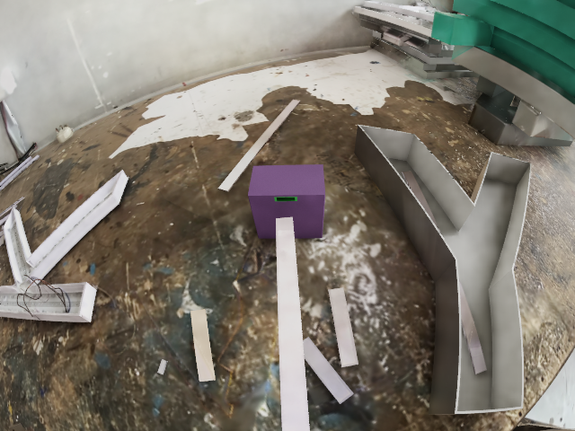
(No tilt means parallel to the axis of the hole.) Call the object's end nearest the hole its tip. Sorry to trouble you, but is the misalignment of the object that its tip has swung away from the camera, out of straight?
Yes

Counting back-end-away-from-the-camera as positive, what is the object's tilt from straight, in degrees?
-9 degrees

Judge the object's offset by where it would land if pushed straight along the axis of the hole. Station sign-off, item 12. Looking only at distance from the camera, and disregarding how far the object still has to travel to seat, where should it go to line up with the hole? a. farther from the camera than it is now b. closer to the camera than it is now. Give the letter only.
b

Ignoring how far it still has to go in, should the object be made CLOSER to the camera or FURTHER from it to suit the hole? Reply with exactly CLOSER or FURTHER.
CLOSER

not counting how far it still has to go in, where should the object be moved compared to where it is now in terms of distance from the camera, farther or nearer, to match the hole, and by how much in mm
nearer, 2.2 mm

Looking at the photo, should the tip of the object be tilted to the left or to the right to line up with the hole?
To the right.
